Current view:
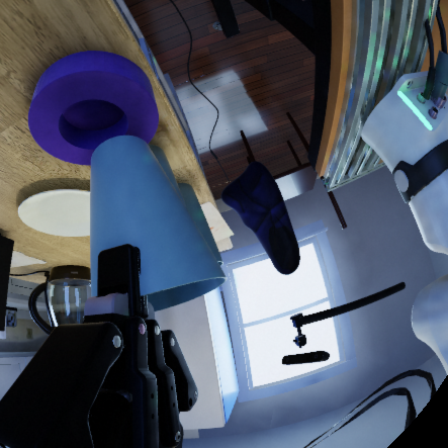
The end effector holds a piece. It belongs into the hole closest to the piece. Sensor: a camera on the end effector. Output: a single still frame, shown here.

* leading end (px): [120, 156]
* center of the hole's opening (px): [93, 126]
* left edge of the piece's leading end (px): [91, 160]
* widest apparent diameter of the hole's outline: 70 px
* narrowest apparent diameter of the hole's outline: 50 px
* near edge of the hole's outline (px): [90, 99]
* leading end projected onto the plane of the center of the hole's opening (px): [119, 139]
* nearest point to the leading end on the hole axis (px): [93, 144]
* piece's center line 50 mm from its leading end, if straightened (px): [125, 207]
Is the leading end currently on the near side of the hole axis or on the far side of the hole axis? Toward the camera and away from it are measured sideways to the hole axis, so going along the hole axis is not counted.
far side
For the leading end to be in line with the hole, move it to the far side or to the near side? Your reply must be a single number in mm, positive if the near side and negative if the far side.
+18.6
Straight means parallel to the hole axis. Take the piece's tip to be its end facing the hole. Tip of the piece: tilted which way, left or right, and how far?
7° to the left
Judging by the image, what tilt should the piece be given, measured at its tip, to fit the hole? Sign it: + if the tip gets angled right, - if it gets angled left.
7°
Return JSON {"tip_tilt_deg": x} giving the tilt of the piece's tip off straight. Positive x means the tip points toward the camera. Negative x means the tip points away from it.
{"tip_tilt_deg": -5}
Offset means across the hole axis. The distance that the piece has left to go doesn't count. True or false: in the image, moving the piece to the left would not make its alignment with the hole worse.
True
